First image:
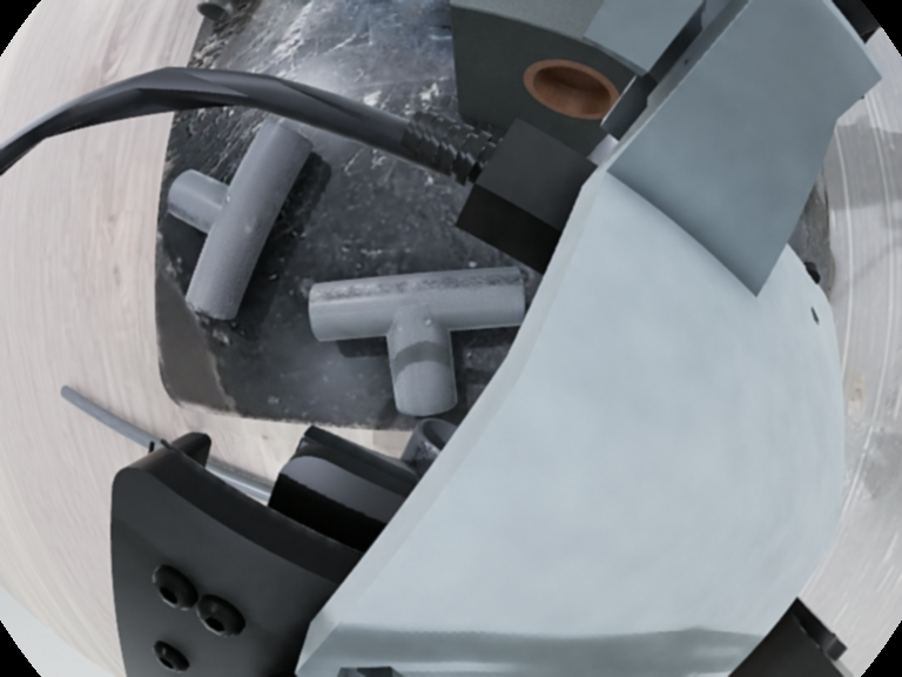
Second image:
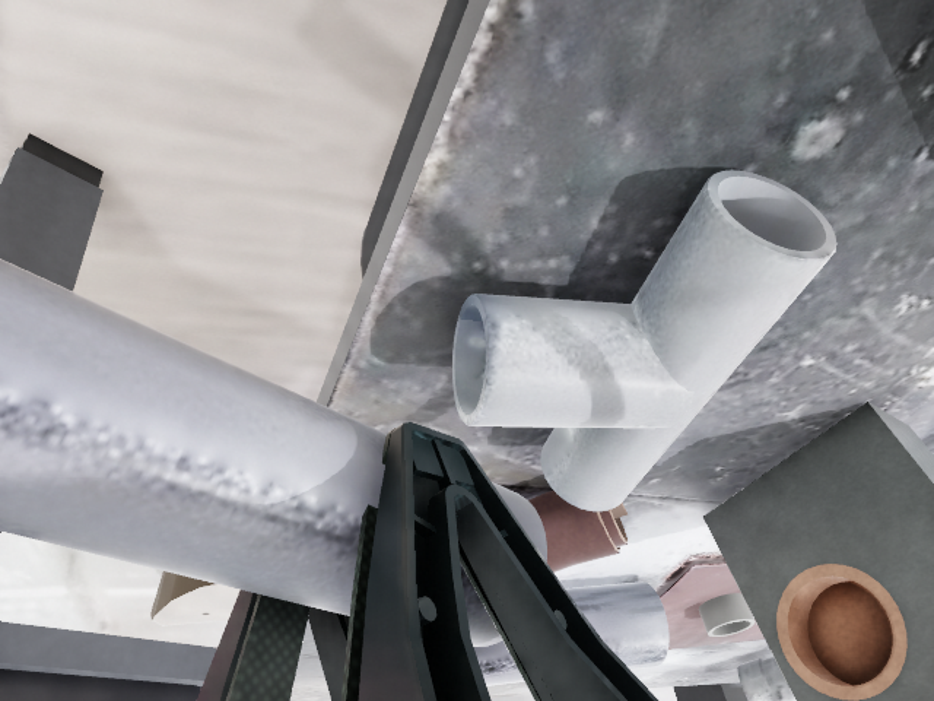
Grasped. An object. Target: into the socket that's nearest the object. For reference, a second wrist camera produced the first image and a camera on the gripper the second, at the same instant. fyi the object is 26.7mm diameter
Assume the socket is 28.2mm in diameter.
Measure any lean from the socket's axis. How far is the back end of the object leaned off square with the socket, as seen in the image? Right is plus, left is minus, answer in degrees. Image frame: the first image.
-8°
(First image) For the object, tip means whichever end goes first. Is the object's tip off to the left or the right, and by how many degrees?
The right, 8°
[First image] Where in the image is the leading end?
(453, 440)
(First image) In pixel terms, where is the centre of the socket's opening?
(571, 91)
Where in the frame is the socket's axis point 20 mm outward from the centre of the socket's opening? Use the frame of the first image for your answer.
(557, 136)
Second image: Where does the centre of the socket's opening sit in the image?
(837, 629)
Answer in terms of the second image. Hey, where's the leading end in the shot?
(488, 565)
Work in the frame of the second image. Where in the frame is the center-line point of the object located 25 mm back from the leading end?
(379, 527)
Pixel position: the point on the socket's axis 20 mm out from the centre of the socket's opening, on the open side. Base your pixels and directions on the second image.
(800, 622)
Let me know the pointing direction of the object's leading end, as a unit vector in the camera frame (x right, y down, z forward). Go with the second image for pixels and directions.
[0.70, 0.42, 0.58]
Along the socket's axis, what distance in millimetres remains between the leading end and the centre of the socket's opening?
127.0 mm
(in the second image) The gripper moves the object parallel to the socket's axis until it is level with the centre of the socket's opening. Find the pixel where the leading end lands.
(836, 628)
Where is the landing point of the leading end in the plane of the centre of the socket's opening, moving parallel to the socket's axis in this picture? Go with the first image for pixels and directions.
(571, 92)
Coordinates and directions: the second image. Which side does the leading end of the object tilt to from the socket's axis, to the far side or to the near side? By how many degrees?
5° to the far side
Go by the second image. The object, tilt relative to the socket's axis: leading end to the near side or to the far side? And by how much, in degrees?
5° to the far side
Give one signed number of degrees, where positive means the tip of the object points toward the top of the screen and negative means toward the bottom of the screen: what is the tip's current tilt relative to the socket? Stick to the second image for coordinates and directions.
-6
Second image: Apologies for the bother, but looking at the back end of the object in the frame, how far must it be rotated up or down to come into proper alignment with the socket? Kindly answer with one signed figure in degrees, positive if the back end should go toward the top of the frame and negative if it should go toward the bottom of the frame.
-6°
